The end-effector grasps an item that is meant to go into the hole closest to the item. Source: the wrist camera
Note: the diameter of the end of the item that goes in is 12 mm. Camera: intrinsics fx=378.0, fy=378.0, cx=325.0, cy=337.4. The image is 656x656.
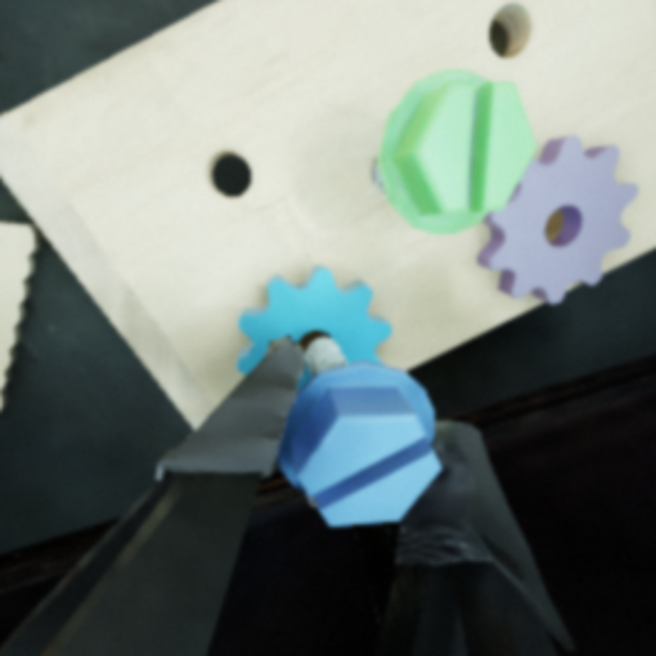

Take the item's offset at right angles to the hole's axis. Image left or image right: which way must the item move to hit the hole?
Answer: Image left
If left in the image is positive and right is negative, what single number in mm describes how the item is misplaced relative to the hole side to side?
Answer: -1.7 mm
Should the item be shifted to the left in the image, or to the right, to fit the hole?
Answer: It should be shifted to the left.
